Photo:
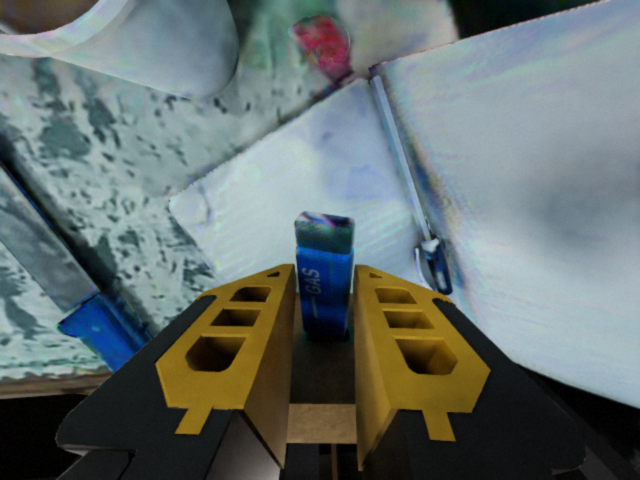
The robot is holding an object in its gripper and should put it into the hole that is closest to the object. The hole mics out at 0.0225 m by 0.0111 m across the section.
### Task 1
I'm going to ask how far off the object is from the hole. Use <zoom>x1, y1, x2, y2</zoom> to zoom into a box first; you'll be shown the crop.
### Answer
<zoom>190, 140, 430, 380</zoom>
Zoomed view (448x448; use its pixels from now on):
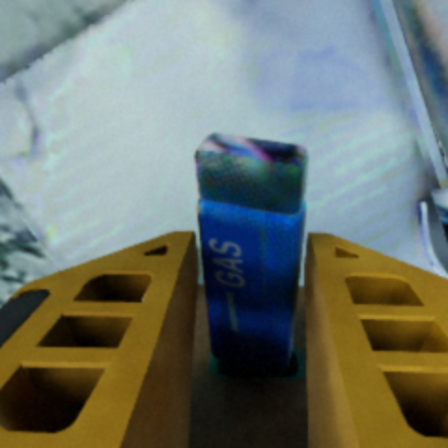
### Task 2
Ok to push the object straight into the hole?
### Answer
Not yet. Swing the object's back end 17.4° away from the camera, pivoting on its leading end. Turn it 17.6° counterclockwise, as seen from its back end. Shift the object 1.7 mm right. Then slide it straight in.
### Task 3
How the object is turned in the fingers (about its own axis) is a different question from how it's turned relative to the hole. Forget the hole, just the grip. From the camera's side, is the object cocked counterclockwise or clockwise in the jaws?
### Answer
clockwise
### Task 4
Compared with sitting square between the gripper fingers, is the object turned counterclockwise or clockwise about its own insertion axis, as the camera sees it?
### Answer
Clockwise
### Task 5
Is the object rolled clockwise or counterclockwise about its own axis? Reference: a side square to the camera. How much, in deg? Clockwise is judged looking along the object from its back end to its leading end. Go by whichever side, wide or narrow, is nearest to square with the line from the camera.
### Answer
clockwise, 16.4°
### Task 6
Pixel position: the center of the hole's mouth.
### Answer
[256, 361]
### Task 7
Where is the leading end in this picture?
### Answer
[251, 355]
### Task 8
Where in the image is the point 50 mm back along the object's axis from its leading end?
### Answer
[251, 217]
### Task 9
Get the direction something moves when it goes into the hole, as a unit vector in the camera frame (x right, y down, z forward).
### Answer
[-0.02, 0.95, 0.33]
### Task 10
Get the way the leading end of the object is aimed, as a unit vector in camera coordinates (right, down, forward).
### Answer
[0.01, 0.81, 0.59]
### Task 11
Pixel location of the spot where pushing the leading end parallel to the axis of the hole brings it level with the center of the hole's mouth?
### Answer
[250, 360]
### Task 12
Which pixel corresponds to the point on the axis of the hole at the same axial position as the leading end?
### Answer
[257, 355]
